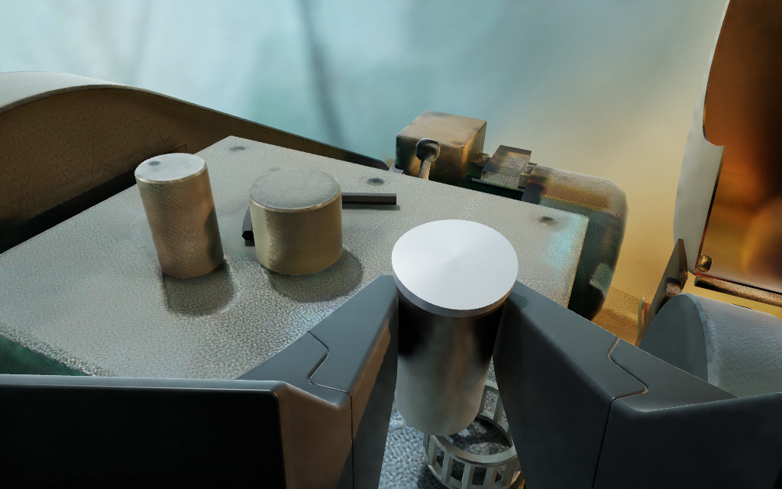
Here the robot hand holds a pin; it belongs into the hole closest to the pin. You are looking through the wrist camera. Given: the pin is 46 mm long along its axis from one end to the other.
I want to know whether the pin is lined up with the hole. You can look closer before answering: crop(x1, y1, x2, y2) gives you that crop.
crop(200, 49, 640, 489)
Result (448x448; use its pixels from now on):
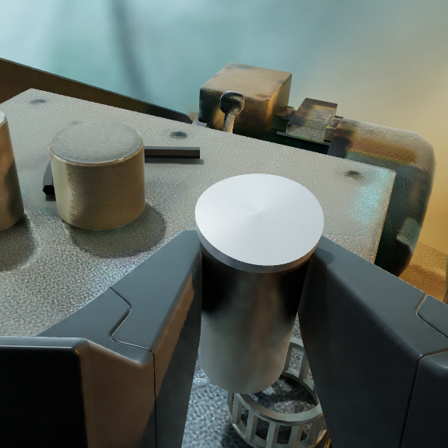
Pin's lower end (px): (241, 353)
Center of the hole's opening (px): (283, 374)
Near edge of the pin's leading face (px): (233, 394)
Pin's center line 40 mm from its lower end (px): (256, 236)
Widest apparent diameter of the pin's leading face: 87 px
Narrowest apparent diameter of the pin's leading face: 77 px
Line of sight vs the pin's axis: 30°
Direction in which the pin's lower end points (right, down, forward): [0.00, 0.72, 0.69]
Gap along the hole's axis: 4.6 mm
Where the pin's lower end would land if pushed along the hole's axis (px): (239, 366)

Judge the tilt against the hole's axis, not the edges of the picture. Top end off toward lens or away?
toward

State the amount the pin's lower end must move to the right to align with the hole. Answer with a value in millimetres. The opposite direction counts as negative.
+10.1
